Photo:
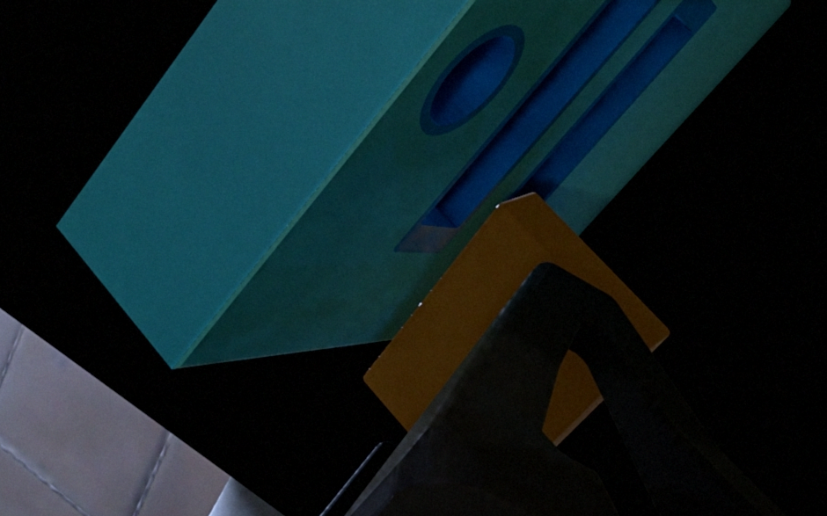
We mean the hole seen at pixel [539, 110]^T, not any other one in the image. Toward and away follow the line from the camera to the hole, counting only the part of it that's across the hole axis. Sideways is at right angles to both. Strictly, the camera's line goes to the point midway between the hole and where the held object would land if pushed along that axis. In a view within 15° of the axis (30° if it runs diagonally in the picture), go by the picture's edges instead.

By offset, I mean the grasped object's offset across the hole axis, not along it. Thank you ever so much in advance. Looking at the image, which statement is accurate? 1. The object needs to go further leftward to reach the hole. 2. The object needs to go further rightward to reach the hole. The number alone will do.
2
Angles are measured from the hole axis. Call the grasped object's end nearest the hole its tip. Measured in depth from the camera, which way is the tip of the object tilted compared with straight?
Toward the camera
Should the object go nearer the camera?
Yes
